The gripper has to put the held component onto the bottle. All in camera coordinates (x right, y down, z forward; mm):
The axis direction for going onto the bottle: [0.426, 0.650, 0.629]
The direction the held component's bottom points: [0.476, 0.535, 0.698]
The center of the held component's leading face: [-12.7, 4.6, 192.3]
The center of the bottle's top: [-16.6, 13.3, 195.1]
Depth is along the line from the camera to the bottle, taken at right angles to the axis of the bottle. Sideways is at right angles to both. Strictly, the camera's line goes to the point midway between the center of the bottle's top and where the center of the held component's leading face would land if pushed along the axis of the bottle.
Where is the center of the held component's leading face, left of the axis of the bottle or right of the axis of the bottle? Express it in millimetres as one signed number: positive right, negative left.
+8.1
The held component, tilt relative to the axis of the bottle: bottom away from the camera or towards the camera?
away
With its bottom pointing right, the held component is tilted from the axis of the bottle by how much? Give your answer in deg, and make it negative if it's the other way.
+7
